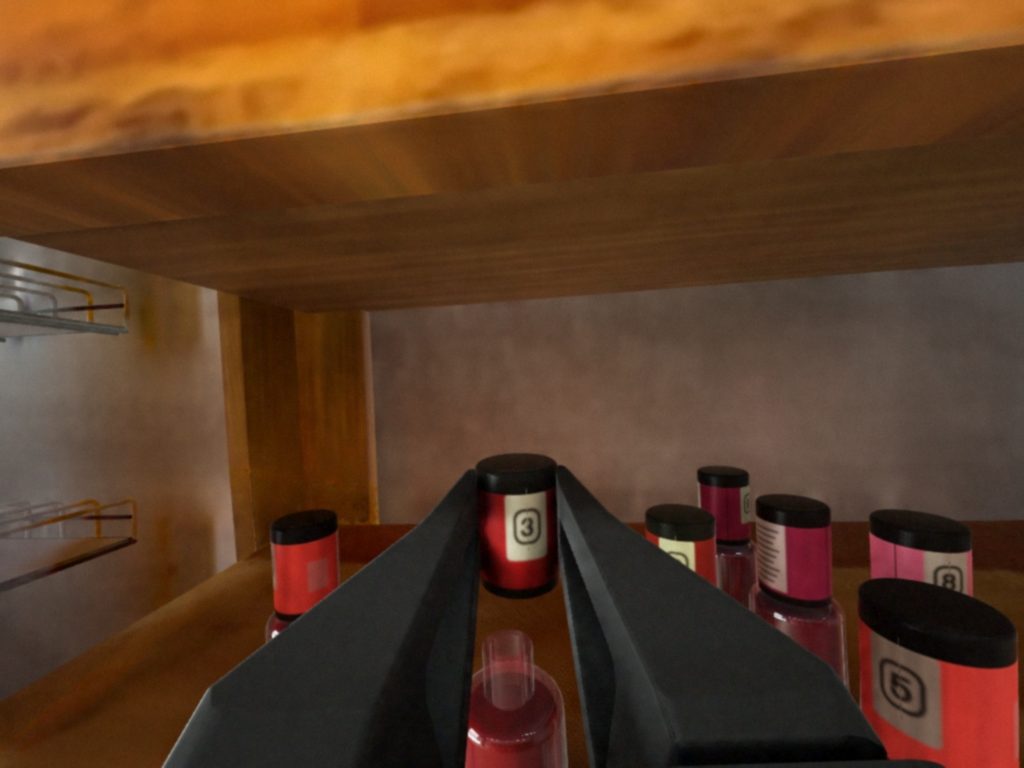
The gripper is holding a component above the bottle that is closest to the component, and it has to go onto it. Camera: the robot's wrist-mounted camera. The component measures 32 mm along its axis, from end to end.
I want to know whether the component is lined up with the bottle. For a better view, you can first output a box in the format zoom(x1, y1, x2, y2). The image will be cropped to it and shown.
zoom(350, 400, 700, 750)
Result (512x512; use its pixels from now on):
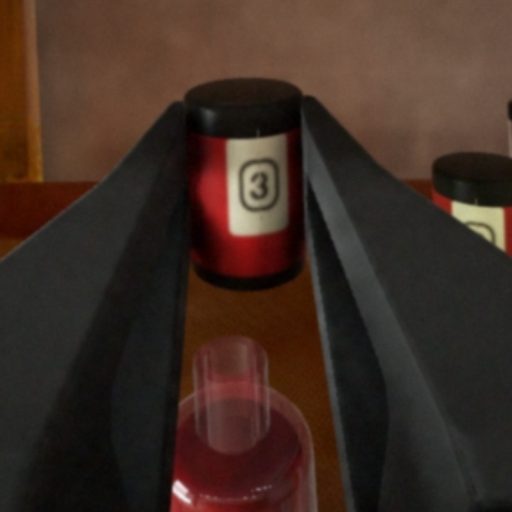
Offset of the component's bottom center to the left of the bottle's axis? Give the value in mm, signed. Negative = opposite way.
-4.2
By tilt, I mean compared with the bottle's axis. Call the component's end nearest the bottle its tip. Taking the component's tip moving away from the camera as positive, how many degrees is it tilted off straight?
3°
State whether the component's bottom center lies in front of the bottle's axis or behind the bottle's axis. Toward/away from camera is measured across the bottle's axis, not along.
behind
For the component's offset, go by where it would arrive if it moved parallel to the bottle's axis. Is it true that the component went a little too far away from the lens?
Yes
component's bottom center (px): (248,257)
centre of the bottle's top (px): (230,358)
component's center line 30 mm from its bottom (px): (243,99)
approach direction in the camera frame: [0.04, 1.00, 0.01]
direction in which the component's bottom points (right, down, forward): [0.03, 1.00, 0.06]
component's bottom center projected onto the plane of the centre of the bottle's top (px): (252,333)
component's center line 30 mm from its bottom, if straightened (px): (242,98)
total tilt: 3°
